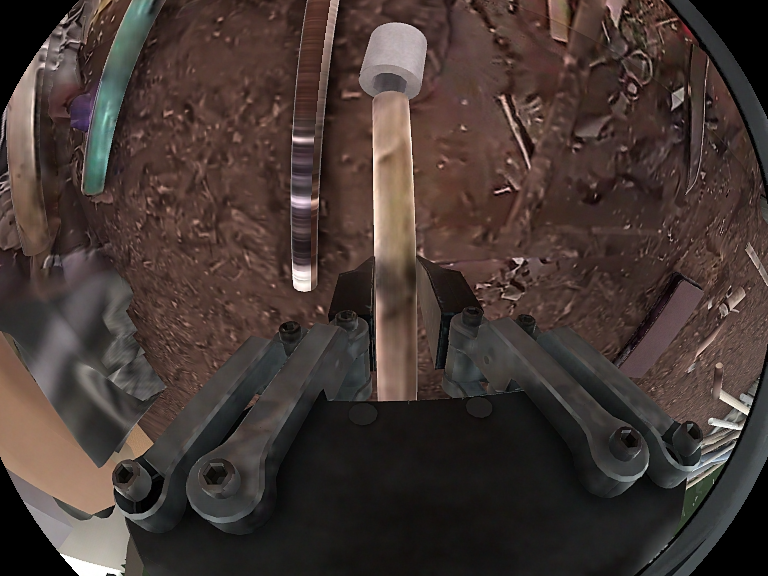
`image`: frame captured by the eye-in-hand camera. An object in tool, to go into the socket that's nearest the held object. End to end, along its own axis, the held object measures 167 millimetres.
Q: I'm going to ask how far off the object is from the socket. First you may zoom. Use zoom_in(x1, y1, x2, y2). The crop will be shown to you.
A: zoom_in(320, 30, 500, 210)
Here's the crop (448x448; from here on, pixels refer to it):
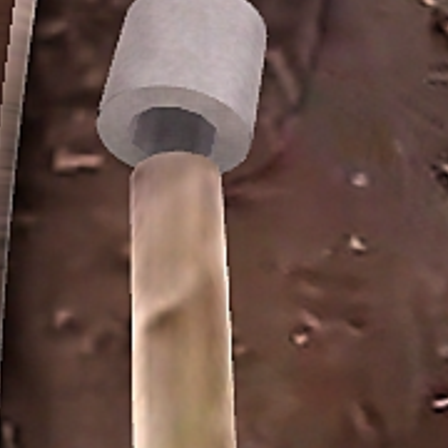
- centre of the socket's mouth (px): (173, 135)
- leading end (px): (176, 176)
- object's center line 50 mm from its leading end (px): (183, 398)
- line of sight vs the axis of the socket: 51°
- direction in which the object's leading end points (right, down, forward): [-0.02, -1.00, -0.02]
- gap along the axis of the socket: 11.3 mm
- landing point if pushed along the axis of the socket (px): (184, 137)
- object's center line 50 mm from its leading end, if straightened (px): (135, 394)
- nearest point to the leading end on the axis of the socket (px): (165, 174)

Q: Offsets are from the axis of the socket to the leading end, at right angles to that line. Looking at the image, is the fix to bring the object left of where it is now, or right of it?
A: The fix is to bring it left.

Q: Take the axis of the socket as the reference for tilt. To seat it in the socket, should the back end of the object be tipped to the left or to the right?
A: left
